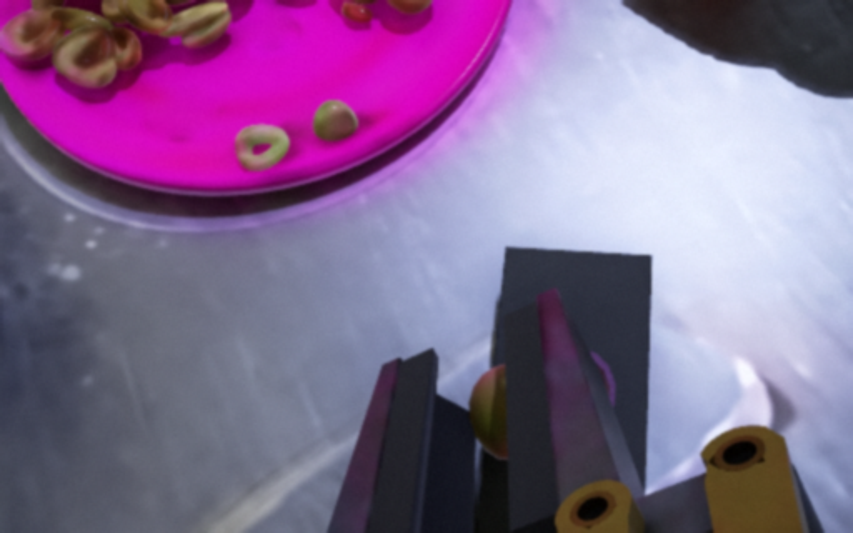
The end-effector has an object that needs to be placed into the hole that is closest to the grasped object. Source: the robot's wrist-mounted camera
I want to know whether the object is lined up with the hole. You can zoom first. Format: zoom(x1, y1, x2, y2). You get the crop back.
zoom(290, 183, 640, 533)
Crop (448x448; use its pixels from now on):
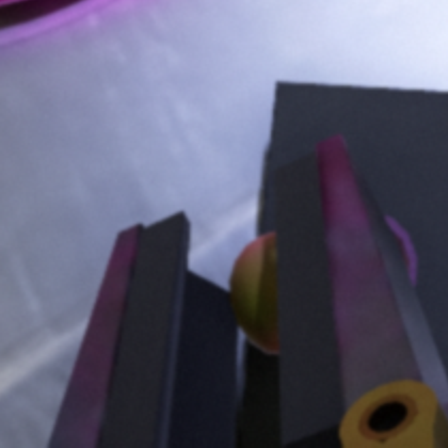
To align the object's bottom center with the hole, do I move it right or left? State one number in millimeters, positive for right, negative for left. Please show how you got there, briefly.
Bottom at [283, 294], hole at [359, 275]
Gap along the axis ≈ 18.9 mm
Pushed straight in, it lands at [288, 323]
Its miss has a component of 73.2 px left
Scale that way ≈ 5.54 px/mm
Offset = 73.2 / 5.54 = 13.2 mm
=> 13.2
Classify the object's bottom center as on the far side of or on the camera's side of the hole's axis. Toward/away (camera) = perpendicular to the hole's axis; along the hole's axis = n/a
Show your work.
Bottom at [283, 294], hole at [359, 275]
Gap along the axis ≈ 18.9 mm
Pushed straight in, it lands at [288, 323]
Its miss has a component of 45.7 px towards the camera
Scale that way ≈ 5.37 px/mm
Offset = 45.7 / 5.37 = 8.5 mm
=> camera's side
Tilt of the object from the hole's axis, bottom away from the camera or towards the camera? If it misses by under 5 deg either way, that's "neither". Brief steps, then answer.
Bottom at [283, 294]
10 mm back along its center line: [275, 279]
If it were straight, that would be at [281, 276]
The difference has a component of 2.2 px towards the camera
At about 6.11 px/mm, that's 2.2 / 6.11 = 0.4 mm
Its top leans asin(0.4 / 10) = 2° that way, so its bottom points away from the camera
=> neither
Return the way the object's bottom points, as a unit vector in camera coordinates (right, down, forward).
[0.21, 0.39, 0.90]
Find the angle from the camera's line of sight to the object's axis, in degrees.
16 deg
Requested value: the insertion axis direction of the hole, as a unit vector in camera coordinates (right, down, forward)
[0.13, 0.42, 0.90]
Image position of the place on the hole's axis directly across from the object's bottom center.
[361, 242]
